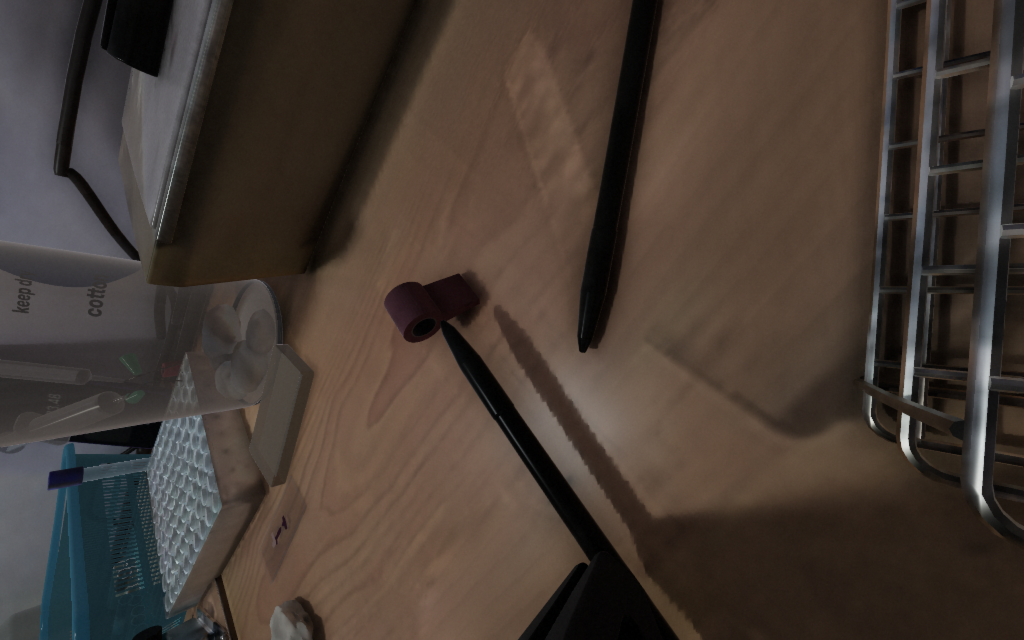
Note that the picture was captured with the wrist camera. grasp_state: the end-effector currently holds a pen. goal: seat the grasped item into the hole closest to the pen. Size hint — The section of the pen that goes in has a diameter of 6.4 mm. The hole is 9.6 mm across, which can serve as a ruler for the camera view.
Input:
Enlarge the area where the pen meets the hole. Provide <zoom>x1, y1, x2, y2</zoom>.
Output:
<zoom>390, 270, 520, 400</zoom>
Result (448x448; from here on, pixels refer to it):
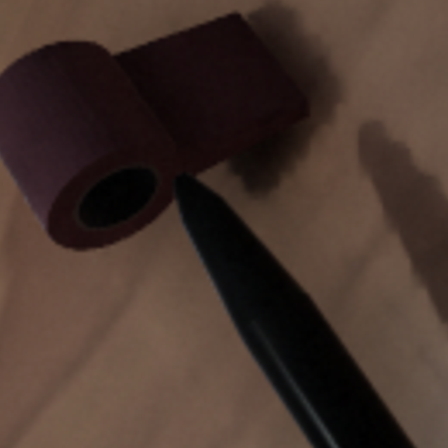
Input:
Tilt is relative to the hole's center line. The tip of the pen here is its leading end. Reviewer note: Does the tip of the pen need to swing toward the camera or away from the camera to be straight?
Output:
The tip needs to swing 5° away from the camera.
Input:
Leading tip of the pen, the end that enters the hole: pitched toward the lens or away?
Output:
Toward the lens
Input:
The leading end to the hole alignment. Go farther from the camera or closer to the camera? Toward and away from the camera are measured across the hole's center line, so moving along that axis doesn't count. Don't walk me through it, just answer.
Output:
farther
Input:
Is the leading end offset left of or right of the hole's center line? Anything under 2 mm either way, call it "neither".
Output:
right
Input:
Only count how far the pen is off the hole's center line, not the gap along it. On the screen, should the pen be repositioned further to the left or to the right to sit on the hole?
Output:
It should be repositioned further to the left.
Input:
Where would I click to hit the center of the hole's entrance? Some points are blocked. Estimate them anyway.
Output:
(118, 197)
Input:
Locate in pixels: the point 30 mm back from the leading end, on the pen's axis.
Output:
(330, 396)
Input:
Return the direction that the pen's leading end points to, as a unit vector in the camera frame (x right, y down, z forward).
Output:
[-0.58, -0.73, 0.37]
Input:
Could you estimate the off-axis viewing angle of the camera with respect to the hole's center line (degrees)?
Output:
57°
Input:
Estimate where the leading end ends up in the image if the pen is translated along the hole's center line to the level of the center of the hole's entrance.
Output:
(158, 146)
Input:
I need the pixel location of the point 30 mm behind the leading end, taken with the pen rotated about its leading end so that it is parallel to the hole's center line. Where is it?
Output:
(328, 389)
